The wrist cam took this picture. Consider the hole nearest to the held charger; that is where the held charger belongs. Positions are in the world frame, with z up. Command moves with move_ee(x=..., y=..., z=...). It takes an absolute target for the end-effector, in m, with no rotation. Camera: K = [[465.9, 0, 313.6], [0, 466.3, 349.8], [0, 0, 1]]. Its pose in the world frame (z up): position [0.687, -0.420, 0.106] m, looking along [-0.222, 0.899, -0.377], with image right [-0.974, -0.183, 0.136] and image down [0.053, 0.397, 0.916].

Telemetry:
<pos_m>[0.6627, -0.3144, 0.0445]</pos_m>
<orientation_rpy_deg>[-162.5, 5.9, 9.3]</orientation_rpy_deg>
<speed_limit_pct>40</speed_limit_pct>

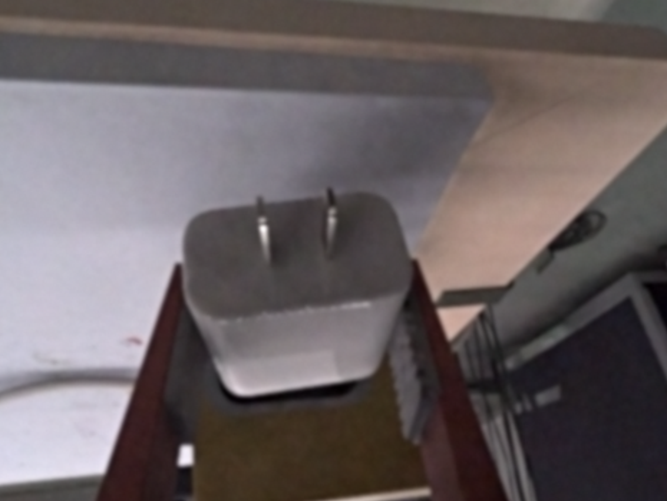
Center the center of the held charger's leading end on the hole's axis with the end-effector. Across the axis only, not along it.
move_ee(x=0.6609, y=-0.3144, z=0.0363)
